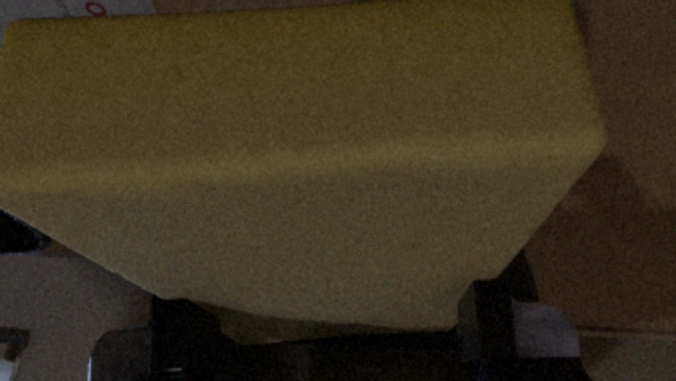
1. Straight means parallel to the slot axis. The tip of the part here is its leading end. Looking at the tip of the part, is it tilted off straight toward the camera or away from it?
Away
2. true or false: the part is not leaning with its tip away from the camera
false
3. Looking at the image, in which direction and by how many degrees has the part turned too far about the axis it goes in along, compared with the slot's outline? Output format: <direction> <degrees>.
counterclockwise 5.6
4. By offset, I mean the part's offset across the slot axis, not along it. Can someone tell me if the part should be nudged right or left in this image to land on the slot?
It should be nudged right.
